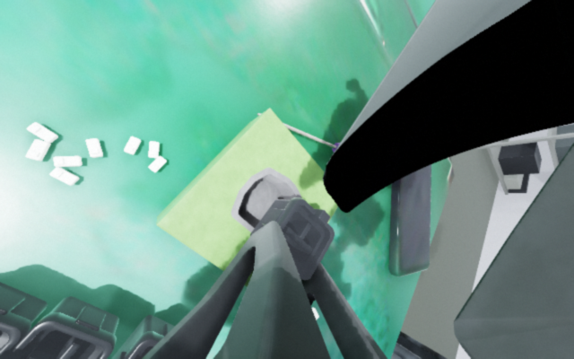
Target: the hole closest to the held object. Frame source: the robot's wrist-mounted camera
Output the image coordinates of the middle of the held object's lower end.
[279, 231]
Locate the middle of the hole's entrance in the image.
[272, 208]
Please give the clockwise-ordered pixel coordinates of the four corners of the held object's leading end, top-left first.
[276, 197], [307, 226], [282, 265], [247, 236]
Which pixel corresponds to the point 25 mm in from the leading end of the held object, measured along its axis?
[306, 240]
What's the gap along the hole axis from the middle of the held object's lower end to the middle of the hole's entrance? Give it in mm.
2.3 mm
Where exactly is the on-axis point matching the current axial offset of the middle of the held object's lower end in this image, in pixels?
[274, 209]
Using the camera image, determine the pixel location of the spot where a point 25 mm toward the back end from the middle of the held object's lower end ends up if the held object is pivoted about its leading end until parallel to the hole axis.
[306, 240]
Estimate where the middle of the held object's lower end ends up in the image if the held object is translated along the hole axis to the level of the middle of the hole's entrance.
[277, 230]
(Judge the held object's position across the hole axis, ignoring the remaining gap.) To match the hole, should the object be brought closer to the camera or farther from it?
Closer
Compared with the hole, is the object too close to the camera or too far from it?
Too far
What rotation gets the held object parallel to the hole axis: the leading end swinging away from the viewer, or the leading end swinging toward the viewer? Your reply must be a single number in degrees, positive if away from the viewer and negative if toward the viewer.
0
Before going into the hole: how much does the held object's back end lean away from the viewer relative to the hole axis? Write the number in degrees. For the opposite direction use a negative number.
0
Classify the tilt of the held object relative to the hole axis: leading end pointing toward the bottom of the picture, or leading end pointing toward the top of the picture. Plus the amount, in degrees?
0°
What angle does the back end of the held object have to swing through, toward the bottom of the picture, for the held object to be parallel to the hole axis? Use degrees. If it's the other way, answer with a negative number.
0
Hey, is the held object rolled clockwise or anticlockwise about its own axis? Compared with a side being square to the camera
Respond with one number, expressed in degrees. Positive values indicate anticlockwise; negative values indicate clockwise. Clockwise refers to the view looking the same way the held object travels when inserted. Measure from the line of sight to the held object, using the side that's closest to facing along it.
-20
